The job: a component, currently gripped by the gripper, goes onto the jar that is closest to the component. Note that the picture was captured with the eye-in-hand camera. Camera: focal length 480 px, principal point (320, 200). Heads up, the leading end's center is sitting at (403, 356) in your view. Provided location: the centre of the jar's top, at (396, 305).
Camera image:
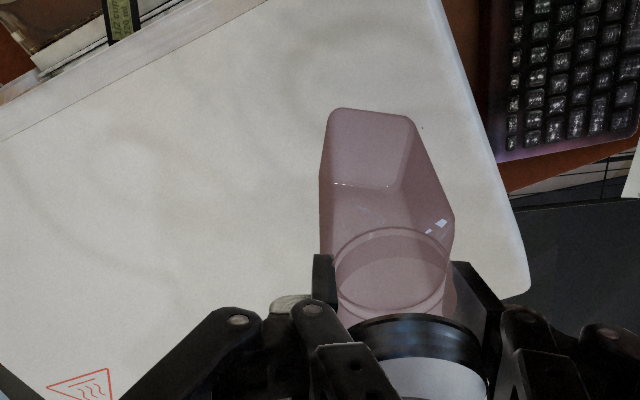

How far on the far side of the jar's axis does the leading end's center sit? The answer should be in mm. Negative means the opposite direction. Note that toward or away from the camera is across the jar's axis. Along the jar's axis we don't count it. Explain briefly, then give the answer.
Leading end at (403, 356), jar at (396, 305)
Gap along the axis ≈ 13.2 mm
Pushed straight on, it lands at (398, 322)
Its miss has a component of 18.0 px away from the camera
Scale that way ≈ 2.32 px/mm
Offset = 18.0 / 2.32 = 7.8 mm
Final answer: 7.8
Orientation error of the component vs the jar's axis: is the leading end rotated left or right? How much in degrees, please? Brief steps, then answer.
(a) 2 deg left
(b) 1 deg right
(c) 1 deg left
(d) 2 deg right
Leading end at (403, 356)
10 mm back along its center line: (406, 389)
If it were straight, that would be at (407, 386)
The difference has a component of 1.2 px left
At about 3.67 px/mm, that's 1.2 / 3.67 = 0.3 mm
Its rear end leans asin(0.3 / 10) = 2° that way, so its leading end points right
Final answer: d
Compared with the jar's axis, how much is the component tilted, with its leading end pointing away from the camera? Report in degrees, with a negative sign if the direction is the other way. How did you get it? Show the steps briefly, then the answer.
Leading end at (403, 356)
10 mm back along its center line: (406, 389)
If it were straight, that would be at (407, 386)
The difference has a component of 3.8 px away from the camera
At about 2.32 px/mm, that's 3.8 / 2.32 = 1.6 mm
Its rear end leans asin(1.6 / 10) = 9° that way, so its leading end points toward the camera
Final answer: -9
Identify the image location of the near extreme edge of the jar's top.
(389, 257)
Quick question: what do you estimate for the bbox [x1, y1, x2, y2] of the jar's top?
[335, 257, 456, 346]
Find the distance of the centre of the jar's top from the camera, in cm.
15.2 cm
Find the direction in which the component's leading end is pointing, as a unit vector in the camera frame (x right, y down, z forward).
[0.03, -0.67, 0.74]
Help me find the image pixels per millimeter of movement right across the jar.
3.3
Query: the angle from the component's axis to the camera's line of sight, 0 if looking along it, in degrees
60 deg
